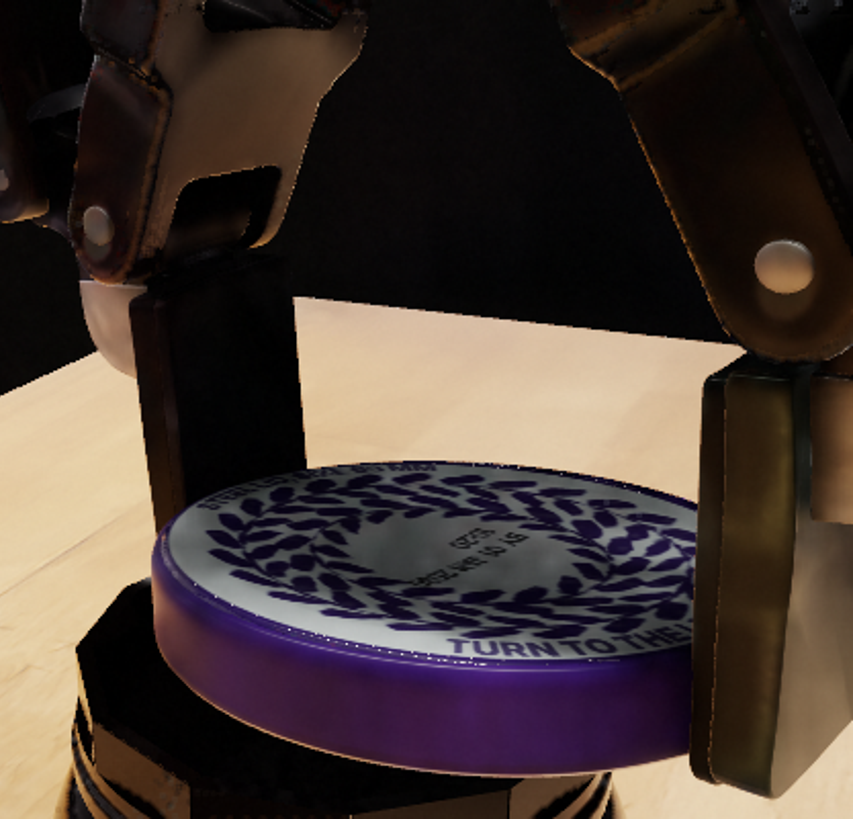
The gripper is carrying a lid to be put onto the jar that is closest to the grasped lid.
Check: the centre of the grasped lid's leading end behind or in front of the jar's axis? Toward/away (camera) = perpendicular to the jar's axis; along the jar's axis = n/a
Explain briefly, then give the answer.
Leading end at [456, 626], jar at [338, 646]
Gap along the axis ≈ 4.8 mm
Pushed straight on, it lands at [455, 665]
Its miss has a component of 12.3 px toward the viewer
Scale that way ≈ 4.57 px/mm
Offset = 12.3 / 4.57 = 2.7 mm
So: In front
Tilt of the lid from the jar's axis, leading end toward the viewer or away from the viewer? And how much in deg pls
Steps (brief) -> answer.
If it were straight, the lid would be seen about 61° from end-on
It's seen about 68° from end-on
Its rear end leans 68 - 61 = 7° away from the viewer, so its leading end points toward the viewer
So: Toward, 7°
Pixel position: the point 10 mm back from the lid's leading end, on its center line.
[459, 539]
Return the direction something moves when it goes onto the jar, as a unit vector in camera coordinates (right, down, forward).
[0.03, 0.94, 0.33]
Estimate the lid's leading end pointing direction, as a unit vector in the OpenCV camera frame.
[0.02, 0.97, 0.22]
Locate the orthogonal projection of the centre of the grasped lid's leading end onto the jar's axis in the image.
[338, 609]
